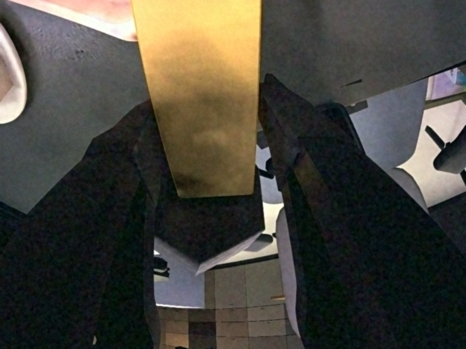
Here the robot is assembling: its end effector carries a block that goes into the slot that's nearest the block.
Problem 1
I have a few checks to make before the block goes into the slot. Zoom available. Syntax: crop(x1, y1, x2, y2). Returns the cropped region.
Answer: crop(90, 0, 380, 290)
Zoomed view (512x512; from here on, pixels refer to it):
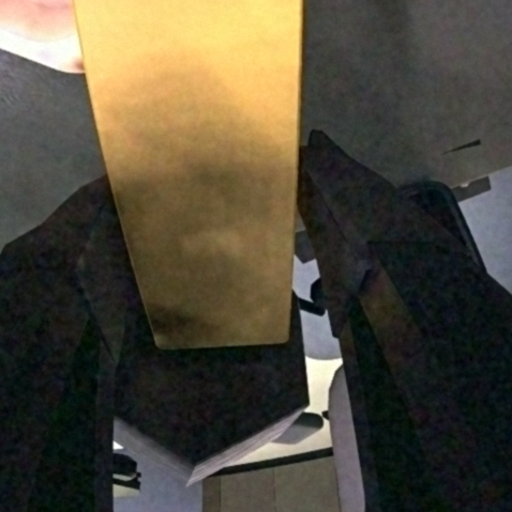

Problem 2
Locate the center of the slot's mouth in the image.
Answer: (198, 338)

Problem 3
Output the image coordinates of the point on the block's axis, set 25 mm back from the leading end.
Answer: (212, 242)

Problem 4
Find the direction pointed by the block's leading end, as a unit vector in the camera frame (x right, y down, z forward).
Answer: [0.02, 0.68, 0.73]

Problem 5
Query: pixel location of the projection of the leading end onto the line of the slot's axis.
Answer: (201, 327)

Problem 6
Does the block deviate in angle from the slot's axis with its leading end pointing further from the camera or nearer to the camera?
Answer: Nearer

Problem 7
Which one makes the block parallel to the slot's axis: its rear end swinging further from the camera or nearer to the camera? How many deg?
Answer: 6° nearer

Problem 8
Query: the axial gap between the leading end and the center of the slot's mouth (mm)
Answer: 5.0

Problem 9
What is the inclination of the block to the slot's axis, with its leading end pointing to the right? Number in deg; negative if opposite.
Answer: 15

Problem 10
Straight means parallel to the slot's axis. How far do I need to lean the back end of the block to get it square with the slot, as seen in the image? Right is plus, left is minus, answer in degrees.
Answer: 15°

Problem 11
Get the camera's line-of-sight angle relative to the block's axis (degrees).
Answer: 40

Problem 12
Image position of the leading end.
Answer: (222, 329)

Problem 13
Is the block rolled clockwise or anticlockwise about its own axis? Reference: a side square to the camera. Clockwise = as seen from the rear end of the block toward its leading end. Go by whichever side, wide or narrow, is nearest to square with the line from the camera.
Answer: Clockwise
